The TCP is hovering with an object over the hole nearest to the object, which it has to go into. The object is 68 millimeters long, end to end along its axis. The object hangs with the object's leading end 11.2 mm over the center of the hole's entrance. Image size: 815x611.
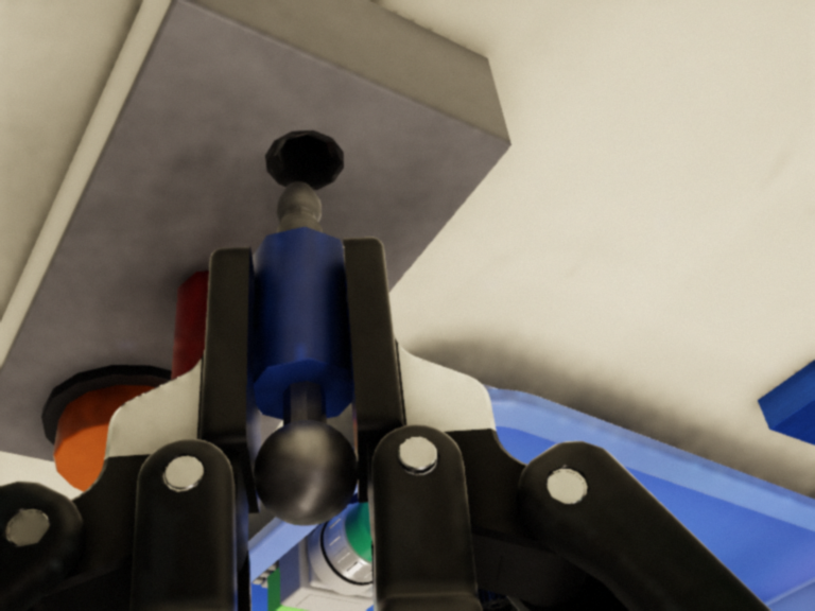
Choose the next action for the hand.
Shift the object 1.5 mm to the right and 2.4 mm further from the camera. Then guide it straight in.
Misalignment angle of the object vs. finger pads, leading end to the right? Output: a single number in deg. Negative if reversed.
0
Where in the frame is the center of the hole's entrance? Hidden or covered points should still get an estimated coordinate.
(304, 161)
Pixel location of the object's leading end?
(298, 190)
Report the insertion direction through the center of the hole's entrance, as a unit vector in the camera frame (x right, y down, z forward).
[-0.10, -0.75, 0.66]
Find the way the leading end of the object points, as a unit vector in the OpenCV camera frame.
[-0.09, -0.75, 0.65]
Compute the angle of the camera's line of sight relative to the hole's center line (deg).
40
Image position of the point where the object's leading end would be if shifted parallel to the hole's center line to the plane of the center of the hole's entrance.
(296, 151)
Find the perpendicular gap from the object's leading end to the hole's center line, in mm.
2.8
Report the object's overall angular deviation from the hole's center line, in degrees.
1
